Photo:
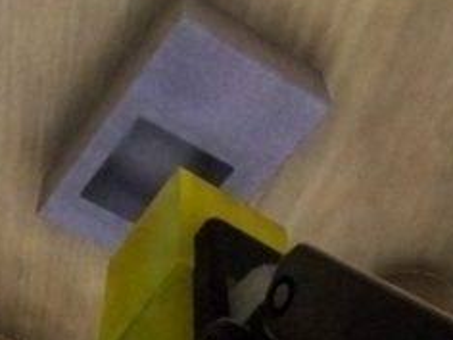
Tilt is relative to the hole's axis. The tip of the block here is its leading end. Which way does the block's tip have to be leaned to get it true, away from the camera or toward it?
Toward

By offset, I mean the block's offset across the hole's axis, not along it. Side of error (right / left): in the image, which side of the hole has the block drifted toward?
Right

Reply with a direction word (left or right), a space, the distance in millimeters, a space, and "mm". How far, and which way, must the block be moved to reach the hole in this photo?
left 10.4 mm

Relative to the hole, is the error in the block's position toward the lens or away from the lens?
Toward the lens
